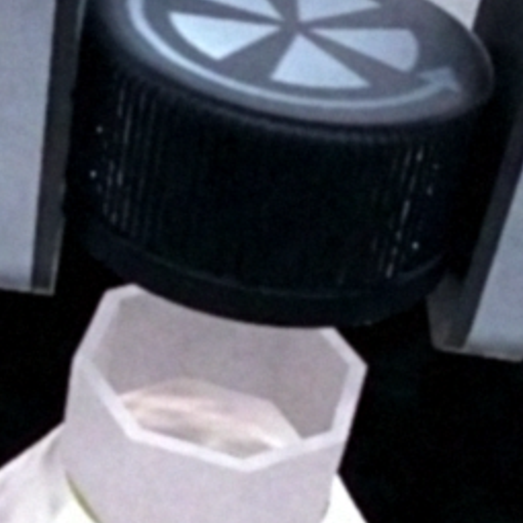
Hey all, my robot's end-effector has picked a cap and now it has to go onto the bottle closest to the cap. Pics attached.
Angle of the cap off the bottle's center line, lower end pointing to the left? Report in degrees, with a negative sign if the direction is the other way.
-1

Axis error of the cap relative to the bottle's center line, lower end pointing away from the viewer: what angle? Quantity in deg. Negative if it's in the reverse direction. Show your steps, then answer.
Lower end at (256, 214)
10 mm back along its center line: (279, 101)
If it were straight, that would be at (279, 108)
The difference has a component of 7.7 px away from the viewer
At about 7.27 px/mm, that's 7.7 / 7.27 = 1.1 mm
Its back end leans asin(1.1 / 10) = 6° that way, so its lower end points toward the viewer
Answer: -6
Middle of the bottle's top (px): (222, 363)
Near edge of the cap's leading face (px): (231, 322)
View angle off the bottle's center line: 48 degrees
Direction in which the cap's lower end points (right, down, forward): [-0.17, 0.77, 0.62]
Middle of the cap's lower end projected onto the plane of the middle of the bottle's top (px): (222, 364)
